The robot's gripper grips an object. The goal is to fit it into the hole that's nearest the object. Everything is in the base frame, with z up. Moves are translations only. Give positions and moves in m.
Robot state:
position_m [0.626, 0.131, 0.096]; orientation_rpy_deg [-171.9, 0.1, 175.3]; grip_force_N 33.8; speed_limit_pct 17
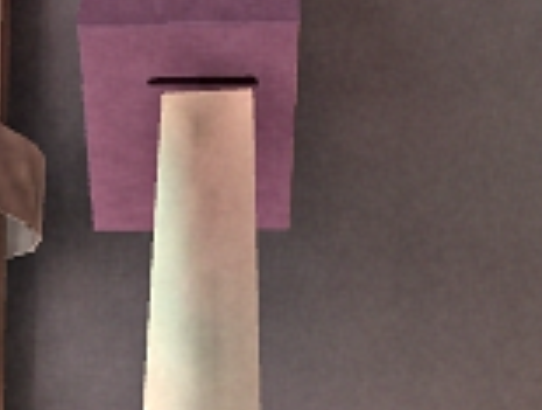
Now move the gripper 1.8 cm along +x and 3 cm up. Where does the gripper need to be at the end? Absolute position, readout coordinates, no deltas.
[0.644, 0.131, 0.126]
